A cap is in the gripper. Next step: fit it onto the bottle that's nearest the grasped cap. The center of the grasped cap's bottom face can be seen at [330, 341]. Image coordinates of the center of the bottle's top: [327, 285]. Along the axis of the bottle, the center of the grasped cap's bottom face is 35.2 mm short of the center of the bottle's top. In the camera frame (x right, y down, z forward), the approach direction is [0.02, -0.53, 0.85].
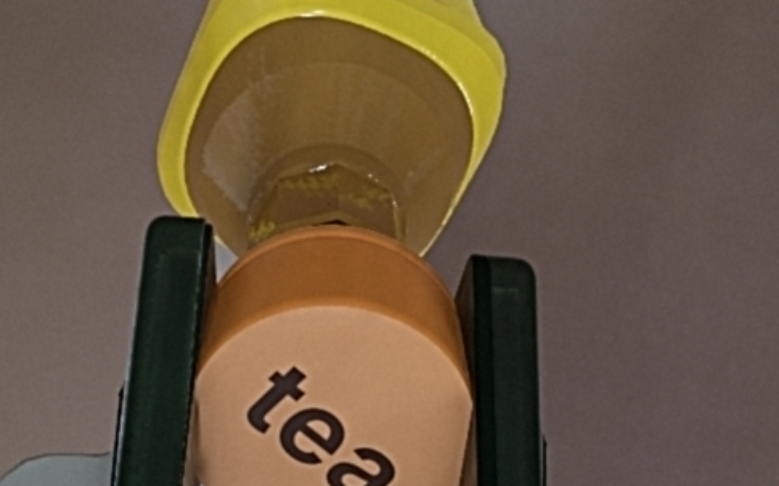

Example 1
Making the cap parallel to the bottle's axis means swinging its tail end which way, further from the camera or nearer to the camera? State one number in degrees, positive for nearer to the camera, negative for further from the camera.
-5
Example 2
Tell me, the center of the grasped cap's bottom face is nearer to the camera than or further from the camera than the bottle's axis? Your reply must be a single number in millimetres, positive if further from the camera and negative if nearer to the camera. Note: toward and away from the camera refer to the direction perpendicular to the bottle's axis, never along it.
-13.0
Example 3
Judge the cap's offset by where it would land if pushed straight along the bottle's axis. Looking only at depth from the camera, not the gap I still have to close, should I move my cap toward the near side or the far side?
Toward the far side.
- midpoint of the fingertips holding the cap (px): [335, 288]
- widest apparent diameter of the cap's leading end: 259 px
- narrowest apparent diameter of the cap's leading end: 227 px
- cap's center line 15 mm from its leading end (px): [329, 407]
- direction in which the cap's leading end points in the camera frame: [0.04, -0.45, 0.89]
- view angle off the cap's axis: 28°
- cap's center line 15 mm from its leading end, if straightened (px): [331, 417]
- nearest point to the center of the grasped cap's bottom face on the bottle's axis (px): [328, 426]
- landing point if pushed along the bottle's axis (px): [329, 209]
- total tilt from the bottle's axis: 5°
